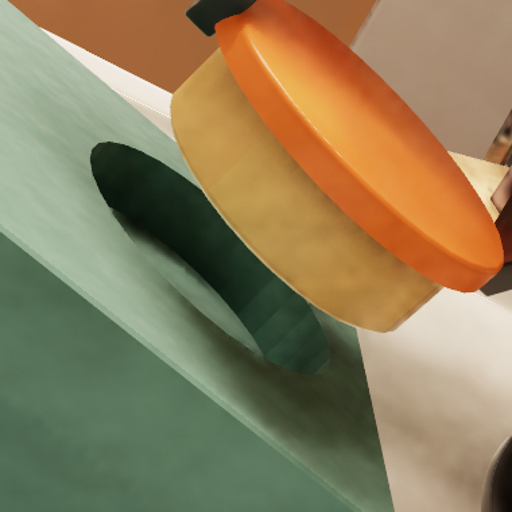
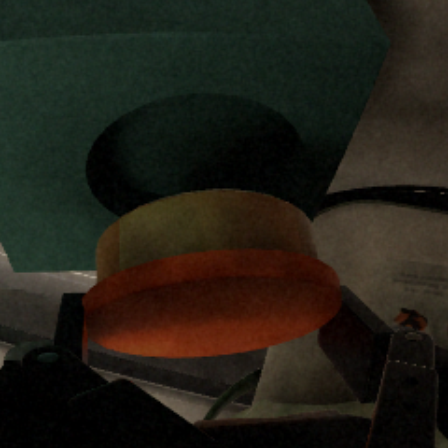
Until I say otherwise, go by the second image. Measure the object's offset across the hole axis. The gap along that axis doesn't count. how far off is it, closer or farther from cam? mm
farther, 10.0 mm
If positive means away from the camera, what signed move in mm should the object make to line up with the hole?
-10.0 mm
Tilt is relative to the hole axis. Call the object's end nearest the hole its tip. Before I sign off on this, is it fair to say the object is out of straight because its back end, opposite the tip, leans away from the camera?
Yes
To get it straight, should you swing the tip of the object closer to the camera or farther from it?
farther
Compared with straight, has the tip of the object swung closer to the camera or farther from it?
closer
